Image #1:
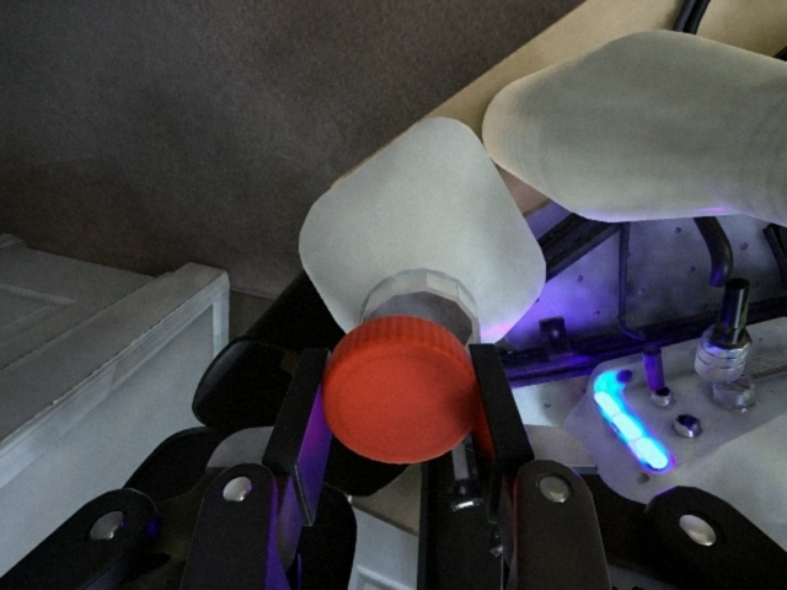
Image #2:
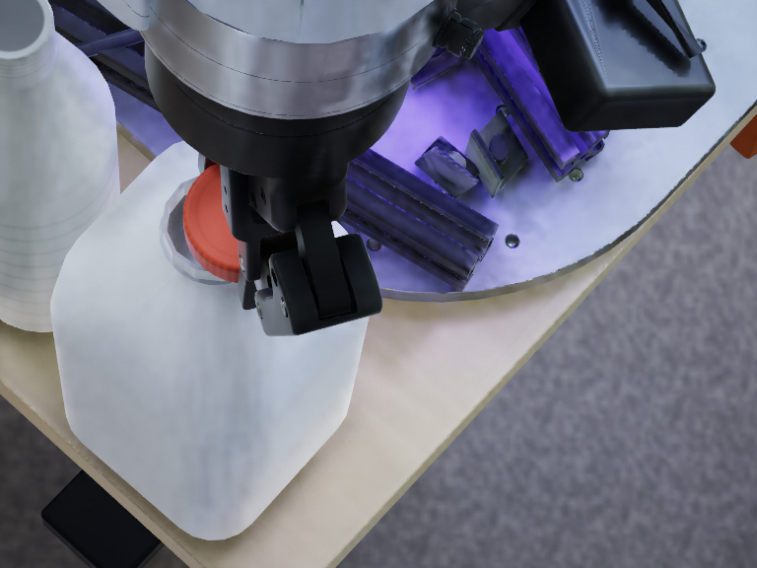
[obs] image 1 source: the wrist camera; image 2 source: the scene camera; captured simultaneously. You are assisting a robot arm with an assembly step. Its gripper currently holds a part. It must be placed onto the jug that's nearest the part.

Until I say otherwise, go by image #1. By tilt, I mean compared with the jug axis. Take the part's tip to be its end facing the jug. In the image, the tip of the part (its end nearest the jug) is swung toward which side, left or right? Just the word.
left
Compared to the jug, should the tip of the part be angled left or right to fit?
Right.
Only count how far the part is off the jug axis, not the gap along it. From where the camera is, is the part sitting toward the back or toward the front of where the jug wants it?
back
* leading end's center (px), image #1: (400, 376)
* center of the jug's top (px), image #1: (419, 343)
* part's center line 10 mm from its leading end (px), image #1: (399, 400)
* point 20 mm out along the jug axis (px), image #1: (417, 391)
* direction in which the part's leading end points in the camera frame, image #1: [0.03, -0.41, 0.91]
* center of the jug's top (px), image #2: (215, 221)
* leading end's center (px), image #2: (246, 227)
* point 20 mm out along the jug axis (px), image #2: (215, 201)
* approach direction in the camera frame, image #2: [-0.07, 0.30, 0.95]
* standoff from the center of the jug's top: 3 mm
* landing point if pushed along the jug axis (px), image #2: (246, 230)
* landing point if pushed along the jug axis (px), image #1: (400, 369)
